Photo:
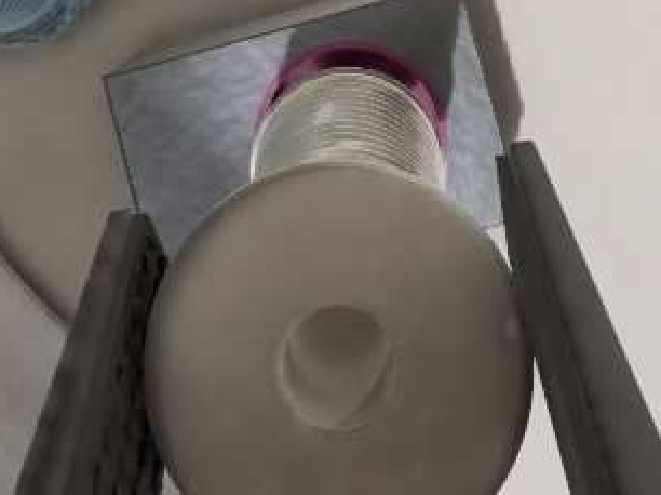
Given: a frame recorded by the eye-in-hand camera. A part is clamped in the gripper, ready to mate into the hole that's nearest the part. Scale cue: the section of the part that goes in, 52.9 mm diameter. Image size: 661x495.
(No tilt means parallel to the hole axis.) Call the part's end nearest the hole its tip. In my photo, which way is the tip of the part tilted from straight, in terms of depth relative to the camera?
Away from the camera
